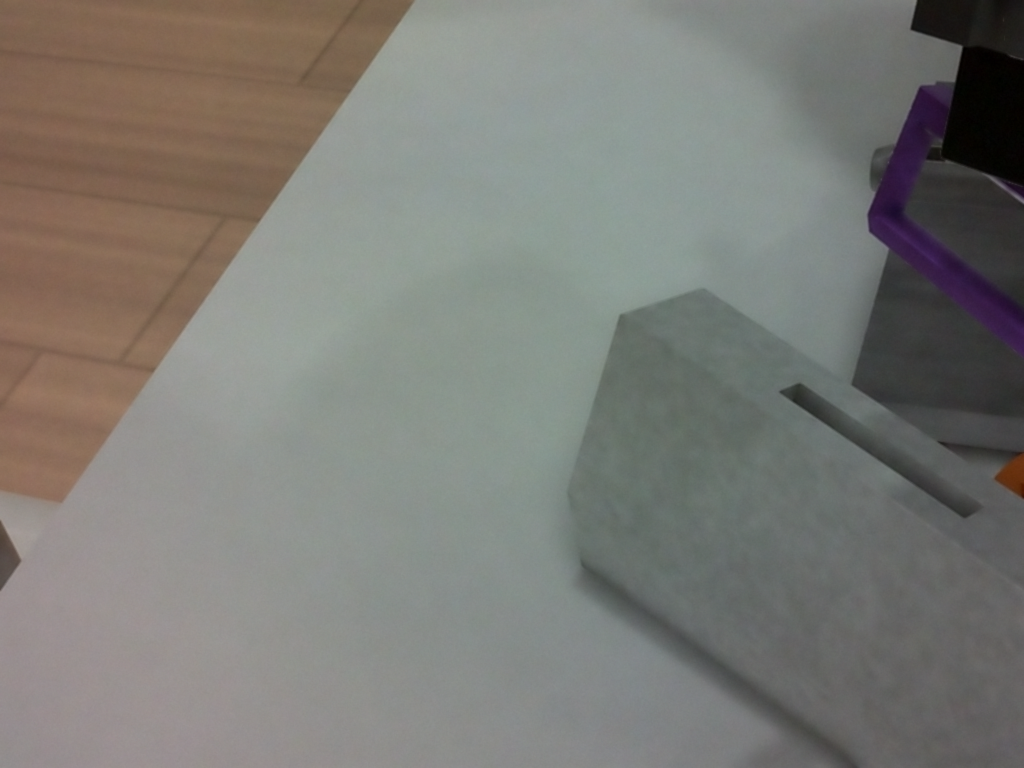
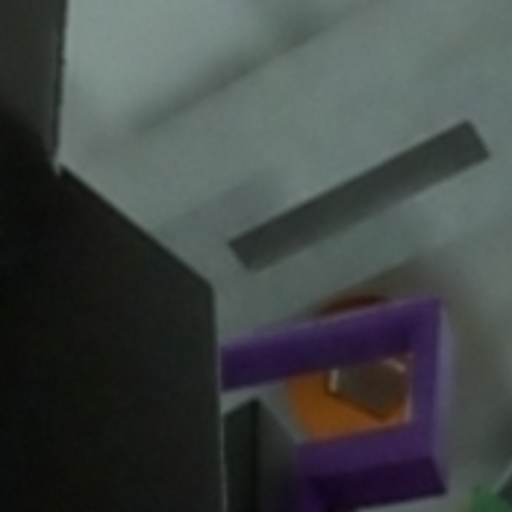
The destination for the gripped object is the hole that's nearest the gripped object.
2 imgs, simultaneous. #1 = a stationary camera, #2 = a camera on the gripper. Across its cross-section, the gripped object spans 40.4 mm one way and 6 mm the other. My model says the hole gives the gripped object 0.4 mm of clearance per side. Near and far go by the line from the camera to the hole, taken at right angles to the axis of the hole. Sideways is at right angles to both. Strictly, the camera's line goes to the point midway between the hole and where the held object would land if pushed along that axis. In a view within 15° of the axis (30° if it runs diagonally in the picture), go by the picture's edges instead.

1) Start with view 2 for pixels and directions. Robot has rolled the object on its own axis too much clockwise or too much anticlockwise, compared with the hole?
clockwise
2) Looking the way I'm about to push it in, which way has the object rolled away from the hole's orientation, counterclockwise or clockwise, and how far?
Clockwise, 12°.
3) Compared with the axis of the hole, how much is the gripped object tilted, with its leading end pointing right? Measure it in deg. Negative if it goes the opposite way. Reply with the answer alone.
1
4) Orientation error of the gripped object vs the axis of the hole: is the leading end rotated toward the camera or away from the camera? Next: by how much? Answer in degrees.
Toward, 1 degree
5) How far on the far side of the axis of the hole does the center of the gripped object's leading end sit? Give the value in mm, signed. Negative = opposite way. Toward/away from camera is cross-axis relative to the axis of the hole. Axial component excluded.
-1.1
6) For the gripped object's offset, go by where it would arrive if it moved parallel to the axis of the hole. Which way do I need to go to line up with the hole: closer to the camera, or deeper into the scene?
Deeper into the scene.
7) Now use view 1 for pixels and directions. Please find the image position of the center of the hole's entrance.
(878, 448)
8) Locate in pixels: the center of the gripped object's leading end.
(953, 293)
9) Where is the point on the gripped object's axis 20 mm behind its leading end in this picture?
(1001, 185)
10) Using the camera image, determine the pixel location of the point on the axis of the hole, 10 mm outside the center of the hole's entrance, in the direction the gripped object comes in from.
(898, 400)
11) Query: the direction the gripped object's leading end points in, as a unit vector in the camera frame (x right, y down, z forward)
[-0.25, 0.81, 0.53]
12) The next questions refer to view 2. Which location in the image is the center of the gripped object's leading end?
(283, 339)
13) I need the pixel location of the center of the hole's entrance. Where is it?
(354, 200)
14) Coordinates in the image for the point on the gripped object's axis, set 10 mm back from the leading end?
(271, 396)
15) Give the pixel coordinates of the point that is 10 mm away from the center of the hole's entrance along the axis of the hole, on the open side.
(349, 239)
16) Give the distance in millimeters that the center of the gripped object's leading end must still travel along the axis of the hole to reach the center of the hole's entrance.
35.1 mm
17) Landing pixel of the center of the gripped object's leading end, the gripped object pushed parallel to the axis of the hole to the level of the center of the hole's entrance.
(311, 187)
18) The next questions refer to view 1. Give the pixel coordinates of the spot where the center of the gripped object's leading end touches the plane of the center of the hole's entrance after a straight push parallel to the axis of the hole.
(882, 468)
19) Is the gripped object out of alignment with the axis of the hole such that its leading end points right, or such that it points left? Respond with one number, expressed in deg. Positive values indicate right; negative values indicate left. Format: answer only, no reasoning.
-2
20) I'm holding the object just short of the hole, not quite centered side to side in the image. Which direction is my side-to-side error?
Rightward.
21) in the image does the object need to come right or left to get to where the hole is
left
